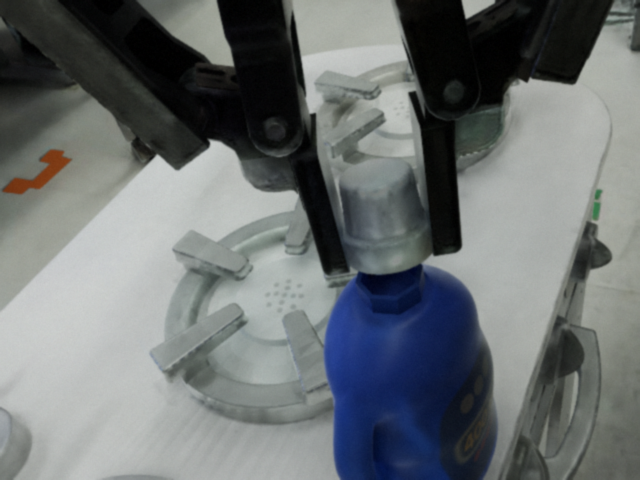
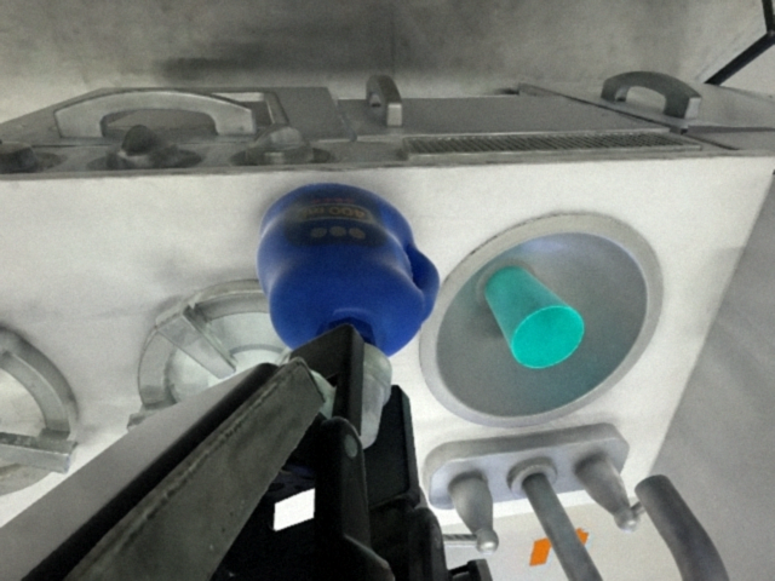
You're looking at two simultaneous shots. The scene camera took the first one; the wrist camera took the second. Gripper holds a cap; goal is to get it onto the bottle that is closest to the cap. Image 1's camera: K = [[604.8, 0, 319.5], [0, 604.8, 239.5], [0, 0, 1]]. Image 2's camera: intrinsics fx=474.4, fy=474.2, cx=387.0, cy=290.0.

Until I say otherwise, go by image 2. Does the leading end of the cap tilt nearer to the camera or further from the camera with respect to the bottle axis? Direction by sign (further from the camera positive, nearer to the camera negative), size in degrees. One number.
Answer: -6
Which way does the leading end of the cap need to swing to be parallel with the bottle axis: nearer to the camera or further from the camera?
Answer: further
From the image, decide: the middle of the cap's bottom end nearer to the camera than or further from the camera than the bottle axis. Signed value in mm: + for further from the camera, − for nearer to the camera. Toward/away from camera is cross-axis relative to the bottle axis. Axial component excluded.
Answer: -2
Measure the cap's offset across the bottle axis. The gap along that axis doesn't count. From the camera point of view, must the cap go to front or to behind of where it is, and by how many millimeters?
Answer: To behind, 2 mm
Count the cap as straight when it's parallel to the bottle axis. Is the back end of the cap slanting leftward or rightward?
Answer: It slants leftward.
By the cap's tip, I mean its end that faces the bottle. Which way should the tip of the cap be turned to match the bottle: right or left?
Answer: Left
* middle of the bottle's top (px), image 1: [388, 273]
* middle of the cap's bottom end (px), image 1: [390, 250]
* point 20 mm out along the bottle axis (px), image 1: [377, 223]
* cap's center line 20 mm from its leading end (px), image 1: [376, 184]
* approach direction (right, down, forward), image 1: [0.22, 0.70, 0.68]
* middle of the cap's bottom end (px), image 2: [352, 368]
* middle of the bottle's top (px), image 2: [349, 353]
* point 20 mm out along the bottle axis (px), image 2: [355, 394]
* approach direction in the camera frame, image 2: [-0.16, -0.49, 0.86]
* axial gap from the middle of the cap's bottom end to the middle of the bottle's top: 10 mm
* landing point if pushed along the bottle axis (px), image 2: [349, 348]
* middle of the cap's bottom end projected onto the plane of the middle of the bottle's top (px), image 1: [395, 275]
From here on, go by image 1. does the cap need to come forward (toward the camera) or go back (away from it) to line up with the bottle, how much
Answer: back, 1 mm
